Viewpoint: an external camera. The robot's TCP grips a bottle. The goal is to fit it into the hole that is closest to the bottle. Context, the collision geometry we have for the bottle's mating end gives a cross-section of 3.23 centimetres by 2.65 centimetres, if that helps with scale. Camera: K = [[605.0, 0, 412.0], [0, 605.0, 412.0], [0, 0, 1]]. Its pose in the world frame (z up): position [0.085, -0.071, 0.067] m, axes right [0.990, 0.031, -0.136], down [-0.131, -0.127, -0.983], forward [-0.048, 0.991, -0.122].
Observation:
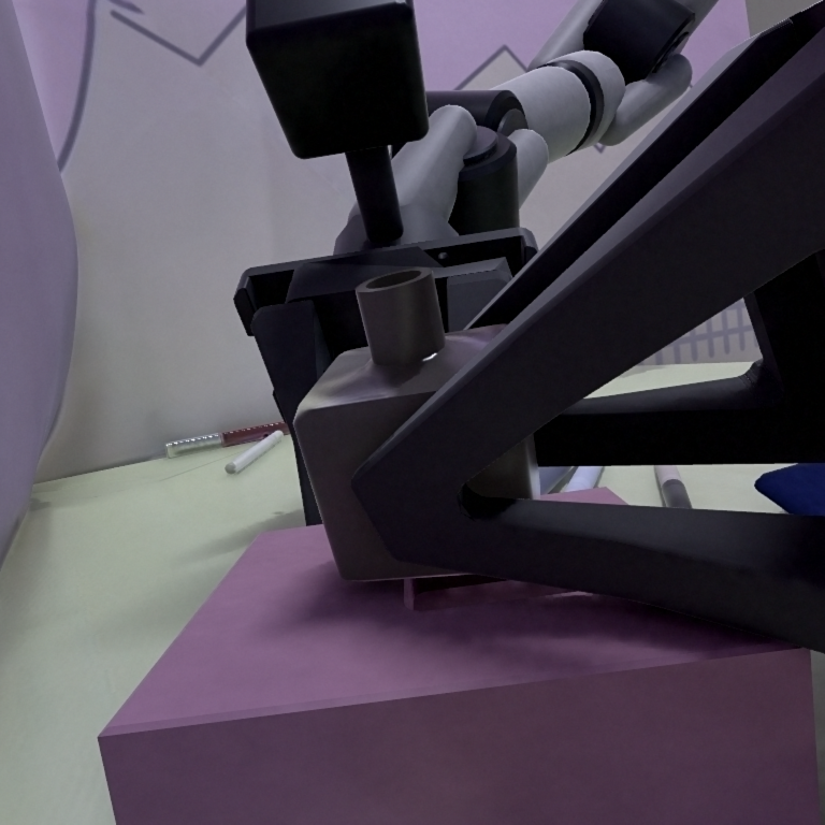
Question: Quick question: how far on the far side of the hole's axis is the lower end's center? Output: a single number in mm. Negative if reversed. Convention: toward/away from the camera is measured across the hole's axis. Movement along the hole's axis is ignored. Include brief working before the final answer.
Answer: Lower end at (447,531), hole at (514,557)
Gap along the axis ≈ 4.9 mm
Pushed straight in, it lands at (450,559)
Its miss has a component of 5.2 px farther from the camera
Scale that way ≈ 2.23 px/mm
Offset = 5.2 / 2.23 = 2.3 mm
So: +2.3
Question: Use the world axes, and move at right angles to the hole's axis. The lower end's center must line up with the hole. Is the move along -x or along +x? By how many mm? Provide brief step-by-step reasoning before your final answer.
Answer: Move right ≈ 10.5 mm, along [1.00, -0.03, 0.00]
Move farther from the camera ≈ -2.3 mm, along [0.03, 1.00, 0.00]
x: 10.5 × 1.0 + -2.3 × 0.03 = 10.4 mm
So: +x, 10.4 mm
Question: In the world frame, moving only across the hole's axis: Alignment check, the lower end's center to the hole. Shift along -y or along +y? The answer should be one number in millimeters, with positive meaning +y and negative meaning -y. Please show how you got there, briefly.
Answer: Move right ≈ 10.5 mm, along [1.00, -0.03, 0.00]
Move farther from the camera ≈ -2.3 mm, along [0.03, 1.00, 0.00]
y: 10.5 × -0.03 + -2.3 × 1.0 = -2.6 mm
So: -2.6
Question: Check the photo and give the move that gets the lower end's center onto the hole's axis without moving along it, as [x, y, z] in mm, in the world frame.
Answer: [10.4, -2.7, 0.0]
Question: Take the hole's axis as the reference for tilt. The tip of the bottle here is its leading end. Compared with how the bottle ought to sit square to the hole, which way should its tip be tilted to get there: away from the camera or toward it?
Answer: Toward it
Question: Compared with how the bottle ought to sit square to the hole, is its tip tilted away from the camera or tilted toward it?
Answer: Away from the camera
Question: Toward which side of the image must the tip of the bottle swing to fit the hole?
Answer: Left
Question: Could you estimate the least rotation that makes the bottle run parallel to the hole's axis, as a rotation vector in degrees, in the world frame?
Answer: [-15, 5, 0]
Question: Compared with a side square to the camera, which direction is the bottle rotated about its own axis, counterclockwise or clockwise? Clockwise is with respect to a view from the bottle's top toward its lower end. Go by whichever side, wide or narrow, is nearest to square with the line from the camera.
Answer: Clockwise
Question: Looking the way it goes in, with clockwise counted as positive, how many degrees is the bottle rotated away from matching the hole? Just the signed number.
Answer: +14
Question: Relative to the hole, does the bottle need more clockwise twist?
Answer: No.
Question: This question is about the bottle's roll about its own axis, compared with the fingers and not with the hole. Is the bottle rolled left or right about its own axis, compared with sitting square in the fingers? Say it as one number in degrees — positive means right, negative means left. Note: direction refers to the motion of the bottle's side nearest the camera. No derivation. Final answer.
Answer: +1
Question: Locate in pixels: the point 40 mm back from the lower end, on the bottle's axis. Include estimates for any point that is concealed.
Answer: (390,302)
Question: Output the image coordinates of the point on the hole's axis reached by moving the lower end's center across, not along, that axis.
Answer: (510,529)
